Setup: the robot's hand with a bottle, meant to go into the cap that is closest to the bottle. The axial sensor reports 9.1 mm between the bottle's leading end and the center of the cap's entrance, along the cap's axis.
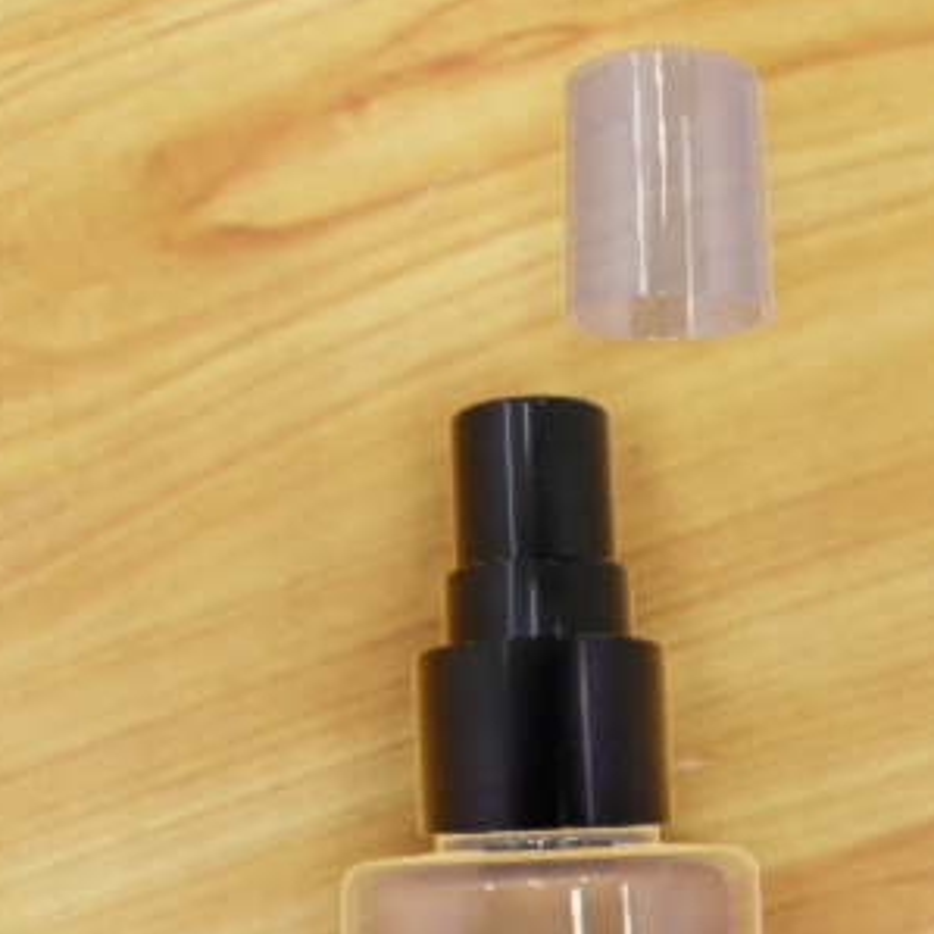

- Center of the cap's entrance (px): (668, 318)
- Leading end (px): (529, 413)
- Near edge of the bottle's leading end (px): (525, 392)
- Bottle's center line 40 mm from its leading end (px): (548, 858)
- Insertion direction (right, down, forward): [-0.02, -1.00, -0.01]
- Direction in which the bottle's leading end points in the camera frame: [-0.04, -1.00, 0.07]
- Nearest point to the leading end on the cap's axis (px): (670, 414)
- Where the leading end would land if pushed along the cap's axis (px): (528, 316)
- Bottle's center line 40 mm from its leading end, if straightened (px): (537, 856)
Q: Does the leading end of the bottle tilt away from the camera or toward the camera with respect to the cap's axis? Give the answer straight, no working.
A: Away
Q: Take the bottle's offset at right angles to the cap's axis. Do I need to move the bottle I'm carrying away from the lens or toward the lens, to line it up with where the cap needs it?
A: I need to move it away from the lens.
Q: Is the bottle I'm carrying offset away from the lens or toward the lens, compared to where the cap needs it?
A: It's offset toward the lens.
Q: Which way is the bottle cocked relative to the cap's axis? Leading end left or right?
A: Left
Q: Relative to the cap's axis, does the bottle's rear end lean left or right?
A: Right
